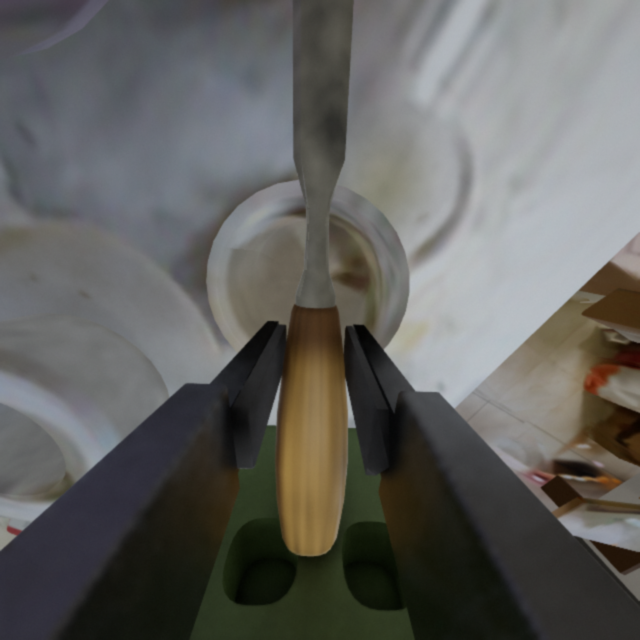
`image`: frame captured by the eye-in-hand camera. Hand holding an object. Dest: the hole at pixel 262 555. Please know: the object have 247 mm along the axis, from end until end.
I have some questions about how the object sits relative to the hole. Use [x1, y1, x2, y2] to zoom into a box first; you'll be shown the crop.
[110, 290, 460, 640]
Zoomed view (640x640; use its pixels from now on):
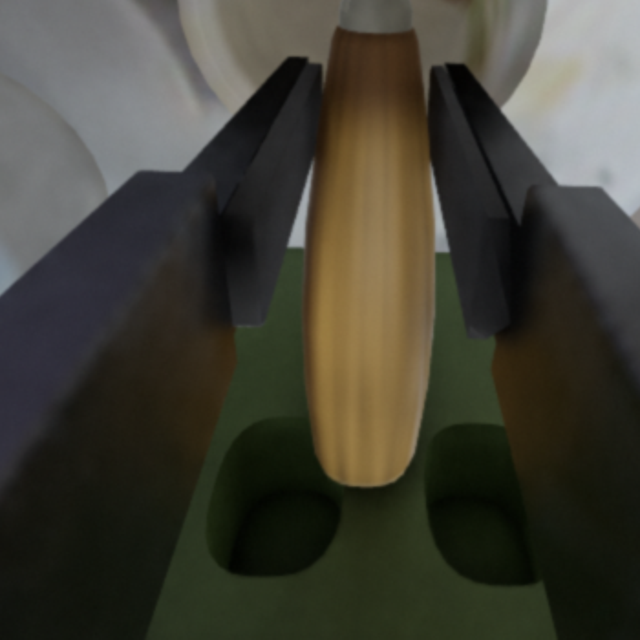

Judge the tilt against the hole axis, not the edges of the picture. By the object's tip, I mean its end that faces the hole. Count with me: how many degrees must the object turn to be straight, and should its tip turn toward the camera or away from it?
4 degrees, away from the camera.

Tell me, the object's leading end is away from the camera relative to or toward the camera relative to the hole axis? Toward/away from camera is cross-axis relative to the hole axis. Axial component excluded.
away

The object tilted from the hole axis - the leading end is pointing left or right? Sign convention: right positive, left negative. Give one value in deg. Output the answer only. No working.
-1
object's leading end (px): (365,437)
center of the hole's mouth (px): (279,485)
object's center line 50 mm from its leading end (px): (369,273)
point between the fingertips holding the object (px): (374,96)
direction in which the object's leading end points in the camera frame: [-0.03, 0.97, 0.25]
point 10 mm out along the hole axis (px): (276,461)
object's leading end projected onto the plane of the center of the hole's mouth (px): (364,457)
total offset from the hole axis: 21.2 mm
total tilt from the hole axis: 4 degrees
